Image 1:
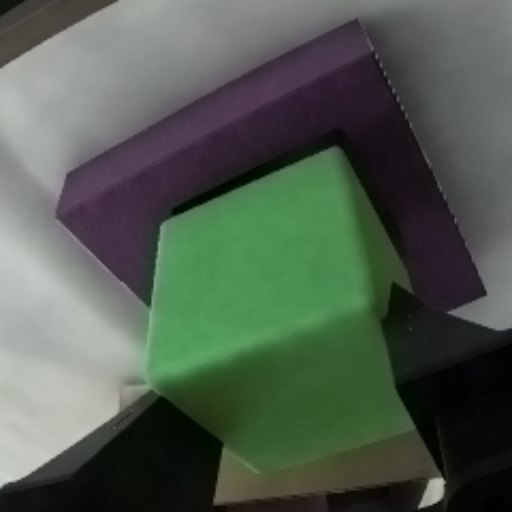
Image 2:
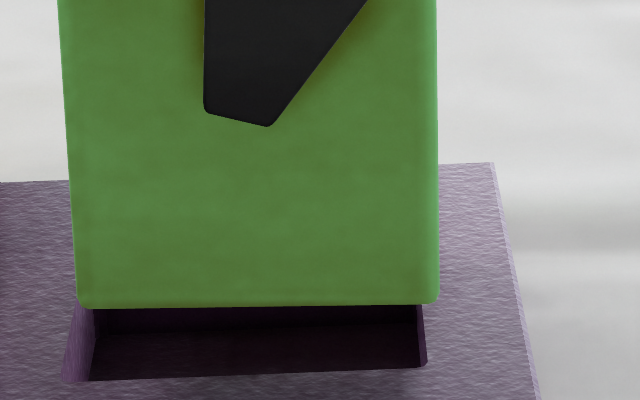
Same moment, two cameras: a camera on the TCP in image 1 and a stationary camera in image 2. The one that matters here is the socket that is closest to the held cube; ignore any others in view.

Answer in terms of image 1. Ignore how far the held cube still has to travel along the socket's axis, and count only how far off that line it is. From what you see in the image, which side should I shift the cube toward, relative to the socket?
The right
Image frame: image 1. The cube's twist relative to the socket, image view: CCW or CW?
CW
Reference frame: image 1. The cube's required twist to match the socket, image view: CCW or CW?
CCW
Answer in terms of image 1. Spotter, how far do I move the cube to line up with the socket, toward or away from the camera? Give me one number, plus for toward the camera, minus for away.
-2.9 mm
